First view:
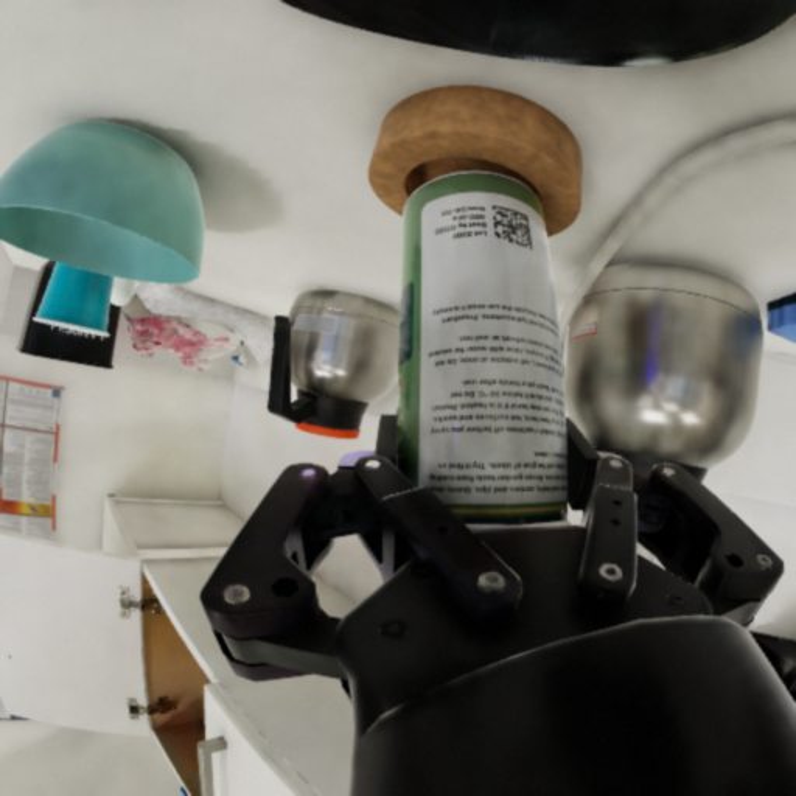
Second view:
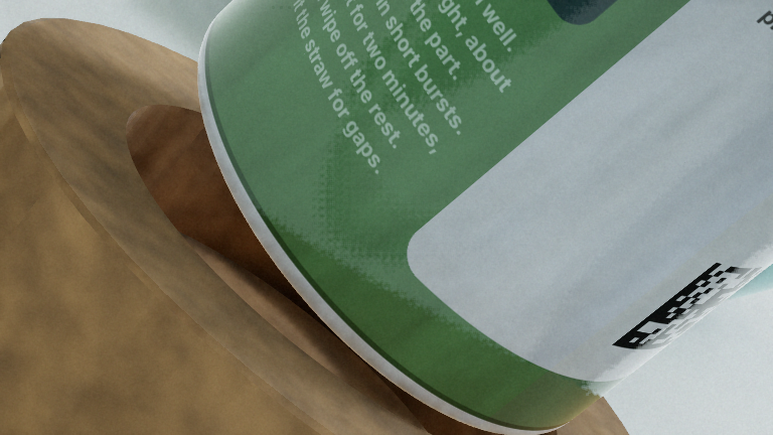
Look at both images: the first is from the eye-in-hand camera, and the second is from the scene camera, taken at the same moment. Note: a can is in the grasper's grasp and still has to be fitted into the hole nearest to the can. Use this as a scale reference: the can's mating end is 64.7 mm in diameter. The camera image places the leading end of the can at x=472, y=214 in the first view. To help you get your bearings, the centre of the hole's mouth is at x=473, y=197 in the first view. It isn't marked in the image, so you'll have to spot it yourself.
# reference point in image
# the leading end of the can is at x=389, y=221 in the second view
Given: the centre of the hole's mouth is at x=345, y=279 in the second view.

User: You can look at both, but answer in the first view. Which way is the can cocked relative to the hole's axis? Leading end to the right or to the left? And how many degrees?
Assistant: 10.5° left
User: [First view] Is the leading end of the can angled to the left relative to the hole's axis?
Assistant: Yes
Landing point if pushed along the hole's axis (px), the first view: x=475, y=198
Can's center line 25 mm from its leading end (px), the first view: x=475, y=259
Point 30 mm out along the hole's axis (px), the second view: x=497, y=91
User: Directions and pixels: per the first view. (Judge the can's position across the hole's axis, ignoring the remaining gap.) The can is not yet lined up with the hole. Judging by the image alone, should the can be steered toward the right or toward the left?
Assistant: Toward the left
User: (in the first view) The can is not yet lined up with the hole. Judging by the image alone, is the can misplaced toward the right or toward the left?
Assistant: Toward the right
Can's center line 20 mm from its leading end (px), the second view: x=505, y=122
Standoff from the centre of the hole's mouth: 9 mm
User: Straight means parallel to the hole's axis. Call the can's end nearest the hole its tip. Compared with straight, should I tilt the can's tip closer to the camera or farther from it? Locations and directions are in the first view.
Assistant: Closer to the camera.
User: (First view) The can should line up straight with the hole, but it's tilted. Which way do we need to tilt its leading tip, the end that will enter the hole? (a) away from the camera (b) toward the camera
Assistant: b
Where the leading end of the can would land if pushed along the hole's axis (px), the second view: x=342, y=279
